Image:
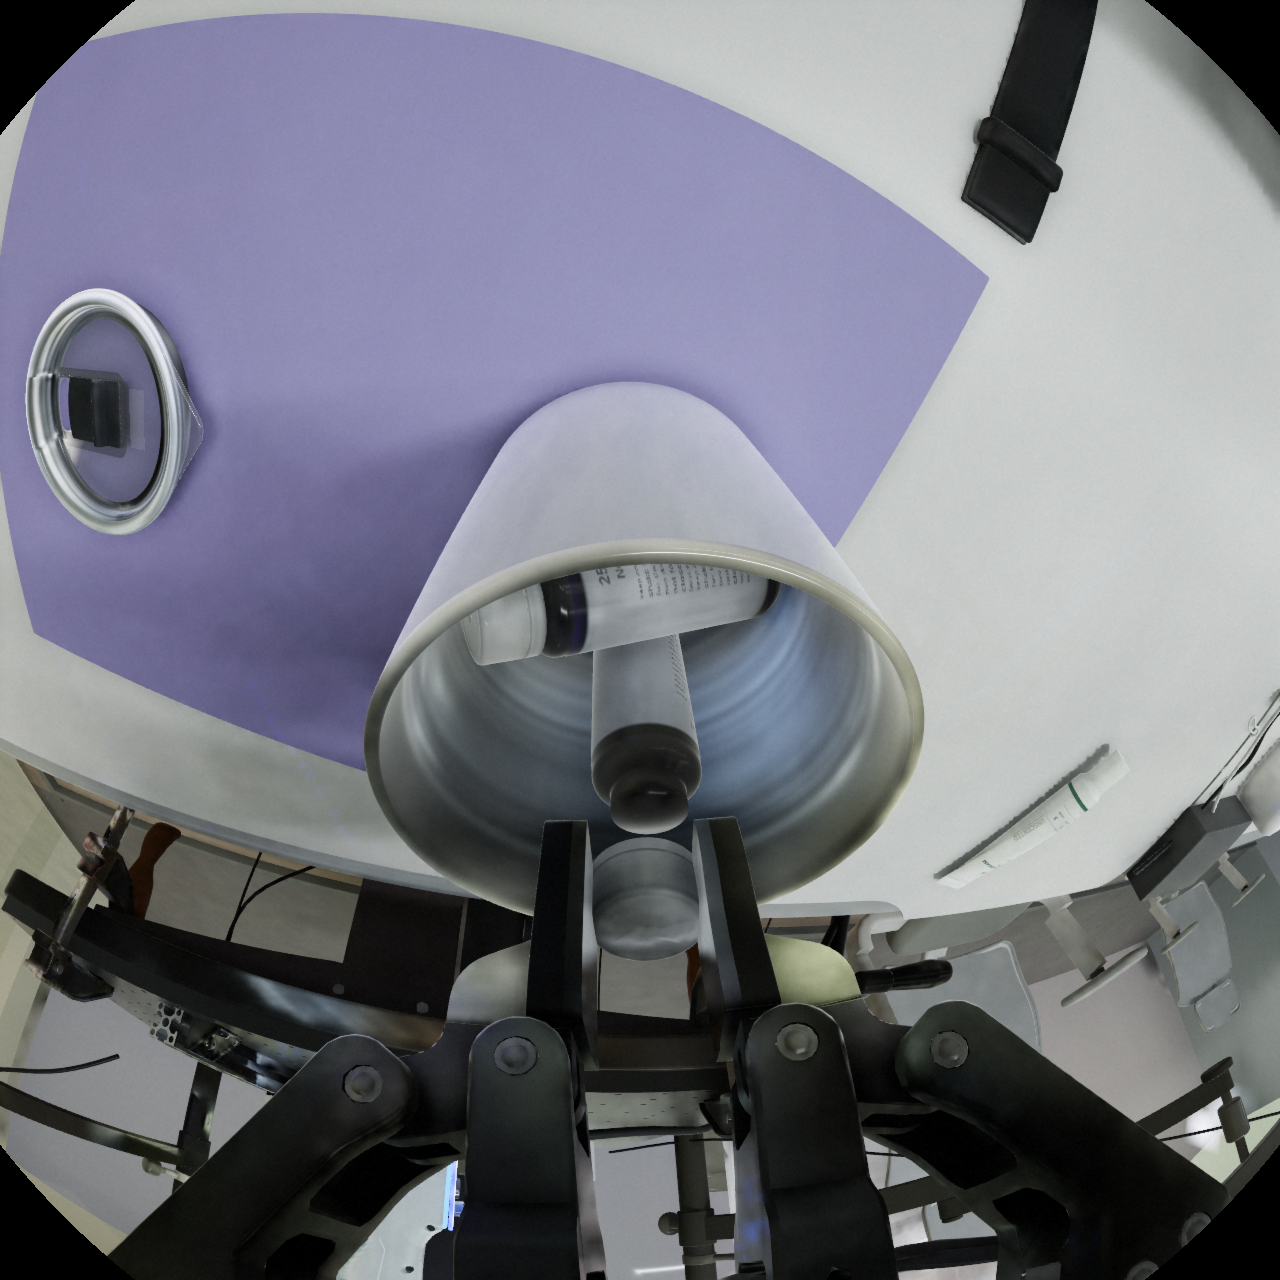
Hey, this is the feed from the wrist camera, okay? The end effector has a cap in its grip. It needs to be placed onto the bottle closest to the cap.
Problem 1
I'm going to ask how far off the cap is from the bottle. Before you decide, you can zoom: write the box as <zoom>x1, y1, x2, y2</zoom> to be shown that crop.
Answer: <zoom>560, 800, 790, 1030</zoom>
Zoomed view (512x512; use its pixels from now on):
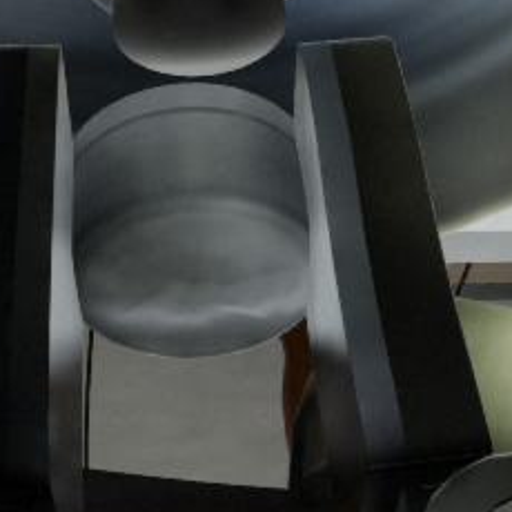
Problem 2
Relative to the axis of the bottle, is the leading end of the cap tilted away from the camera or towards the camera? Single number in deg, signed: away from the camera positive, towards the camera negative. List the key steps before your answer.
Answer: If it were straight, the cap would be seen about 60° from end-on
It's seen about 45° from end-on
Its back end leans 60 - 45 = 15° towards the camera, so its leading end points away from the camera
So: 15
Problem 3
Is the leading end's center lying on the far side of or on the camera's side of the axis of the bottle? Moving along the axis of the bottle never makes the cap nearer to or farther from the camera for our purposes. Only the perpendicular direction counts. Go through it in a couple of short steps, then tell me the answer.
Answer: Leading end at (188, 171), bottle at (199, 27)
Gap along the axis ≈ 13.7 mm
Pushed straight on, it lands at (180, 46)
Its miss has a component of 17.3 px away from the camera
Scale that way ≈ 6.25 px/mm
Offset = 17.3 / 6.25 = 2.8 mm
So: far side
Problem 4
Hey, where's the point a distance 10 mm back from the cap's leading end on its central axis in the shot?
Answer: (194, 255)
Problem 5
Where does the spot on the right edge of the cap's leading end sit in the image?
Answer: (311, 160)
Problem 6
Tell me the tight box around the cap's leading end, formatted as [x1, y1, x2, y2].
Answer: [64, 80, 310, 250]
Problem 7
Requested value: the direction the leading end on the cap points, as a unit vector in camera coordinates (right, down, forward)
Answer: [-0.04, -0.35, 0.93]
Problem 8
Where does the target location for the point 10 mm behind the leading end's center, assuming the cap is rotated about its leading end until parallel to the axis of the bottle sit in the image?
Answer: (195, 272)
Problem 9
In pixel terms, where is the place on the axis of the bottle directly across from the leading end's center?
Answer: (209, 153)
